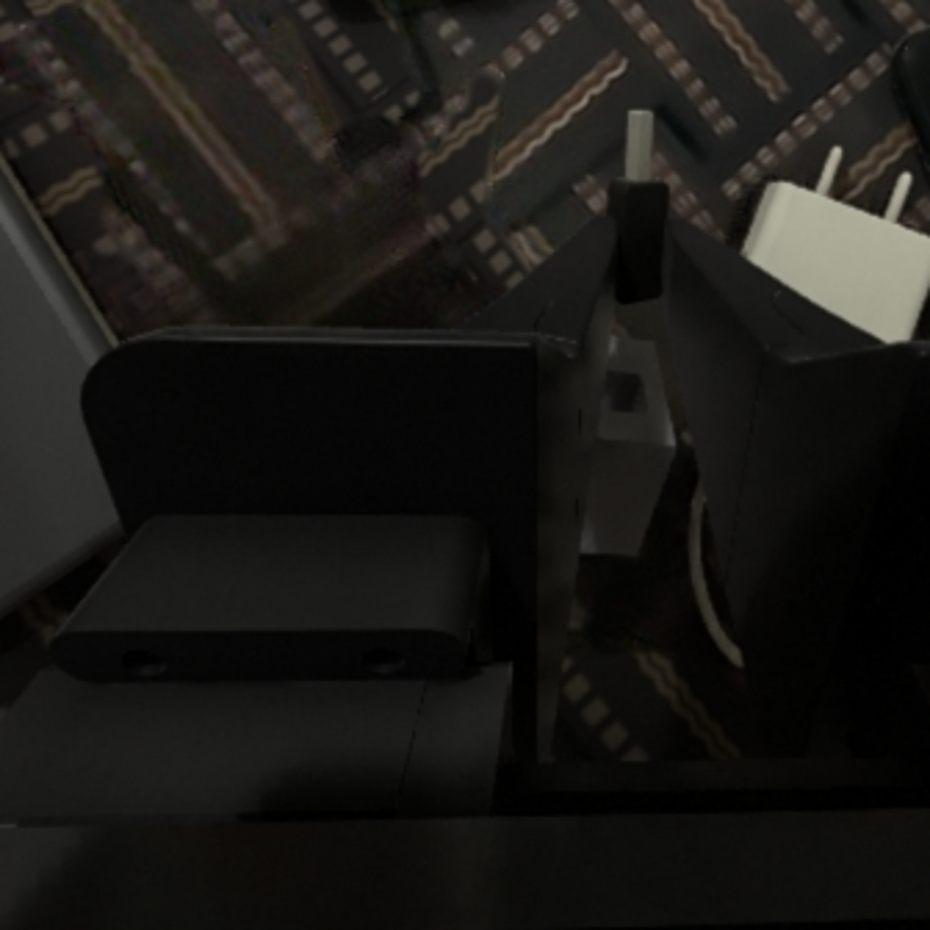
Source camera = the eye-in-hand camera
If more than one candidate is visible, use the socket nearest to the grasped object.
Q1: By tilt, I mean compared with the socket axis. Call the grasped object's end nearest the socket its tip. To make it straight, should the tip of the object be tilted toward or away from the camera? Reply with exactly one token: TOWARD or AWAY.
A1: AWAY

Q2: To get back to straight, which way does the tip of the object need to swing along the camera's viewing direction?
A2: Away from the camera

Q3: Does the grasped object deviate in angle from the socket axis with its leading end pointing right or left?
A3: Right

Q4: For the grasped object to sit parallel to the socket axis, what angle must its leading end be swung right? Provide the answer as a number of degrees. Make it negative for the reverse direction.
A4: -13

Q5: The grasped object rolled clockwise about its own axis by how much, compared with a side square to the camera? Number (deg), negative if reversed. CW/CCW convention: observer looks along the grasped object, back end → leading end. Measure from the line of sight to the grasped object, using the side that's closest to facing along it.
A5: -33

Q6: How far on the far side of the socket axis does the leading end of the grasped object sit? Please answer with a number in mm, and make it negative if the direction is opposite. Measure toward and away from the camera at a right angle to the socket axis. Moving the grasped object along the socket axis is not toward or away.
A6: 7.7

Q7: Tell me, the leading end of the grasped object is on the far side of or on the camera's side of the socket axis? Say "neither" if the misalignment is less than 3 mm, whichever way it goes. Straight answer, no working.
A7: Far side

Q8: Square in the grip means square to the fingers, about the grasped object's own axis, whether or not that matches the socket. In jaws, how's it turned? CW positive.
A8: -28°

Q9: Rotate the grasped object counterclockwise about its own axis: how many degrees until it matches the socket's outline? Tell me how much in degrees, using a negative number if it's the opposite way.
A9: -23

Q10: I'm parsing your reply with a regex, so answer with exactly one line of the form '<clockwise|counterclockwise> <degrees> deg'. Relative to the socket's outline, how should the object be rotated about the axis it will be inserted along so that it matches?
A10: clockwise 23 deg

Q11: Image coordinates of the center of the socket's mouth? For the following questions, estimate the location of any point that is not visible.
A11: (610, 389)

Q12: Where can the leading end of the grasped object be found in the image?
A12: (633, 297)

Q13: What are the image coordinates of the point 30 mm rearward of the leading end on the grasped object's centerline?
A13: (640, 148)

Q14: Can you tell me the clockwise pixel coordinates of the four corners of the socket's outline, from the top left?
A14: (574, 366), (642, 374), (649, 414), (575, 406)

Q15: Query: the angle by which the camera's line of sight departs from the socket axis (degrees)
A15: 47°

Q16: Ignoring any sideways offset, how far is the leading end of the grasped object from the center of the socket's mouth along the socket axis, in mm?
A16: 16.8 mm

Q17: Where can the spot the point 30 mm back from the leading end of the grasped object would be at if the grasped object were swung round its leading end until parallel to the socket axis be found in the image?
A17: (673, 161)

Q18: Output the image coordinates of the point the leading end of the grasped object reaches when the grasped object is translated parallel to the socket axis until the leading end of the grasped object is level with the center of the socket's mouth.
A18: (614, 362)
